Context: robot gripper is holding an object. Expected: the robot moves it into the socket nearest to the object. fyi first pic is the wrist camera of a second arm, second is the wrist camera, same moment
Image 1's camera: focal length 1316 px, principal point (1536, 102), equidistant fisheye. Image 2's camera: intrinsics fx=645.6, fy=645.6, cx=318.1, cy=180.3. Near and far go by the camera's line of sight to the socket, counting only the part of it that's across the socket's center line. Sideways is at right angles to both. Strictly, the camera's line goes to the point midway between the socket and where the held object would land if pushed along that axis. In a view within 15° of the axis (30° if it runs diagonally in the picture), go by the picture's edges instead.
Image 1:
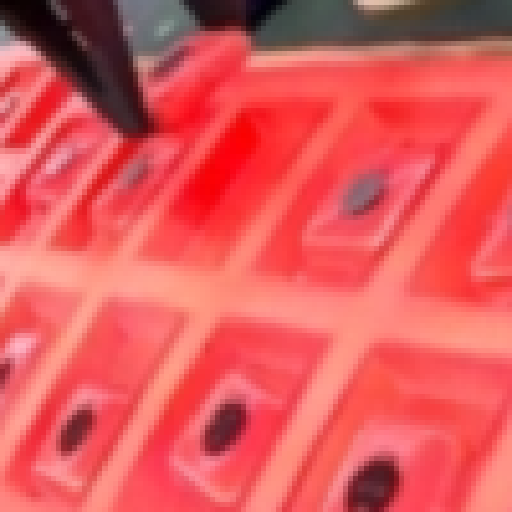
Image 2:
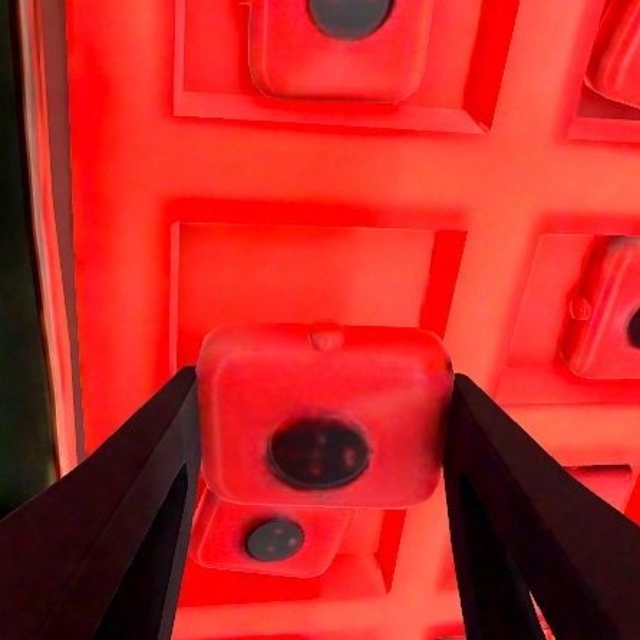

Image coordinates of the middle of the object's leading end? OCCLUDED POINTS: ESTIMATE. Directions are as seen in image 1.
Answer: (186, 96)
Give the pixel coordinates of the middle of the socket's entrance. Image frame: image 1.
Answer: (226, 182)
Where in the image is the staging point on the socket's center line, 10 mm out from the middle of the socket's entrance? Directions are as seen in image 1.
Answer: (208, 156)
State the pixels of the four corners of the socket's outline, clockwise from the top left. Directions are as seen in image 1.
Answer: (243, 107), (325, 106), (210, 270), (134, 259)
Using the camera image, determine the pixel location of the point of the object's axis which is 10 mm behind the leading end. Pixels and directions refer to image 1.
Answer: (170, 64)
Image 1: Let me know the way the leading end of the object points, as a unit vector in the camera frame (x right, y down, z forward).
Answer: [0.03, 0.83, 0.55]
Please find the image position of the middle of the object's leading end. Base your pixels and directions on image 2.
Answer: (323, 401)
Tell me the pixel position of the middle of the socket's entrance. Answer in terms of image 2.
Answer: (313, 322)
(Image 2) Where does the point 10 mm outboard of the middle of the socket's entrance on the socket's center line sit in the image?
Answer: (319, 352)
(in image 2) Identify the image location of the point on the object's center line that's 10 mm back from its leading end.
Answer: (322, 447)
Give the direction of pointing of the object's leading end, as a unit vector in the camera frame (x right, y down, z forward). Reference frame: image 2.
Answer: [0.02, -0.41, 0.91]
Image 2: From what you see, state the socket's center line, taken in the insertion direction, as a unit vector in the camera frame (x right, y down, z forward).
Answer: [-0.14, -0.41, 0.90]
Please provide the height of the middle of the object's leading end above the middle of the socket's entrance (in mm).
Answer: 29.2
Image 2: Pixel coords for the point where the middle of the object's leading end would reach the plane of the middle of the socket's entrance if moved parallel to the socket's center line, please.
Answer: (303, 303)
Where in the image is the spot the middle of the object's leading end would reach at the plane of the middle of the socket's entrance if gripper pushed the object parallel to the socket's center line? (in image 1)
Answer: (239, 175)
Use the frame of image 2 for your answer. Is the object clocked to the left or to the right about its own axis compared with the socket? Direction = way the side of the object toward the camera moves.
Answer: Left
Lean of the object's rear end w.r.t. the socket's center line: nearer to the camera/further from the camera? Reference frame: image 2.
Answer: Nearer
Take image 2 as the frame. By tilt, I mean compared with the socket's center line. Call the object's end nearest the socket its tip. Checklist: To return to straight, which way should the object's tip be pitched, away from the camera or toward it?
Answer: The tip should be pitched 1.5° toward the camera.
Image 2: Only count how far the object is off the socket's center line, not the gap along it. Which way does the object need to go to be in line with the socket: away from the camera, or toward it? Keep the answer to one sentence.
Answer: It needs to go away from the camera.
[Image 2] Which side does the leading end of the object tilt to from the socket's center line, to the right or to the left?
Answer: Right
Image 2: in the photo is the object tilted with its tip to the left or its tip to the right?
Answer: right
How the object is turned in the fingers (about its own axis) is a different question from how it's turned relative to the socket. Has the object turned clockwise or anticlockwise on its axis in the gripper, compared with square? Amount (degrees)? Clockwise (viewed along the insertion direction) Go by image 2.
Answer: 0.1° clockwise
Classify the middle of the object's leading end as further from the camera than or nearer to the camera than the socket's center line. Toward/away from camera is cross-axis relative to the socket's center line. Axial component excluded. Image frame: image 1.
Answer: Nearer
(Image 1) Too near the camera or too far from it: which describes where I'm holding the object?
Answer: Too near the camera.
